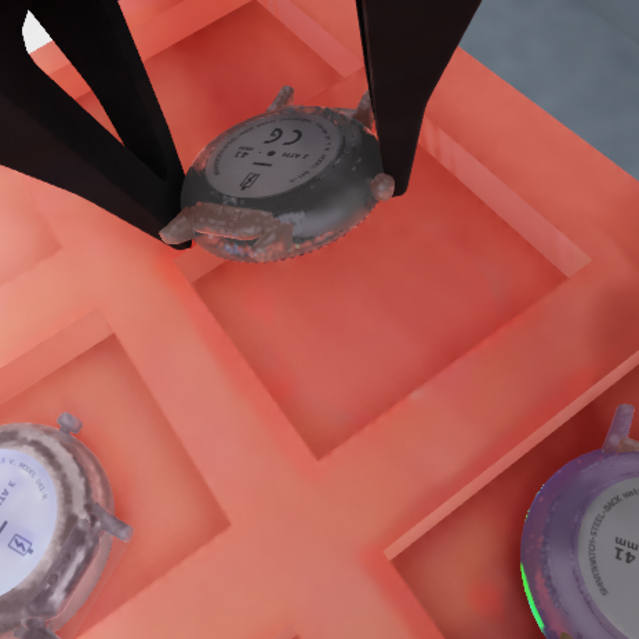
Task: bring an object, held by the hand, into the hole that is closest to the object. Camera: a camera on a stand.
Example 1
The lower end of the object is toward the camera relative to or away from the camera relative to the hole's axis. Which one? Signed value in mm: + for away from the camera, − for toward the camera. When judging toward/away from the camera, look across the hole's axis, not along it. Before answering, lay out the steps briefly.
Bottom at (286, 195), hole at (373, 260)
Gap along the axis ≈ 10.3 mm
Pushed straight in, it lands at (292, 224)
Its miss has a component of 46.6 px away from the camera
Scale that way ≈ 3.88 px/mm
Offset = 46.6 / 3.88 = 12.0 mm
=> 12.0

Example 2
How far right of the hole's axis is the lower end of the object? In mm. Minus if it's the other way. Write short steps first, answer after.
Bottom at (286, 195), hole at (373, 260)
Gap along the axis ≈ 10.3 mm
Pushed straight in, it lands at (292, 224)
Its miss has a component of 75.2 px left
Scale that way ≈ 4.7 px/mm
Offset = 75.2 / 4.7 = 16.0 mm
=> -16.0

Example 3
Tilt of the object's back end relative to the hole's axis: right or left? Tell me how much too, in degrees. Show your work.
Bottom at (286, 195)
10 mm back along its center line: (273, 157)
If it were straight, that would be at (279, 164)
The difference has a component of 6.0 px left
At about 5.08 px/mm, that's 6.0 / 5.08 = 1.2 mm
Its back end leans asin(1.2 / 10) = 7° that way, so its bottom points right
=> 7° left

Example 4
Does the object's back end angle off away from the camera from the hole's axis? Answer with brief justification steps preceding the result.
If it were straight, the object would be seen about 38° from end-on
It's seen about 54° from end-on
Its back end leans 54 - 38 = 16° away from the camera, so its bottom points toward the camera
=> yes

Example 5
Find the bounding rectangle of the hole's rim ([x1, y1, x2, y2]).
[169, 106, 595, 463]

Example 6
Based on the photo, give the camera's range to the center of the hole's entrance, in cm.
15.6 cm

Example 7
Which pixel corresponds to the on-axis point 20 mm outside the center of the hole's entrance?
(370, 202)

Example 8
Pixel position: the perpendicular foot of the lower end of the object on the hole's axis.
(371, 232)
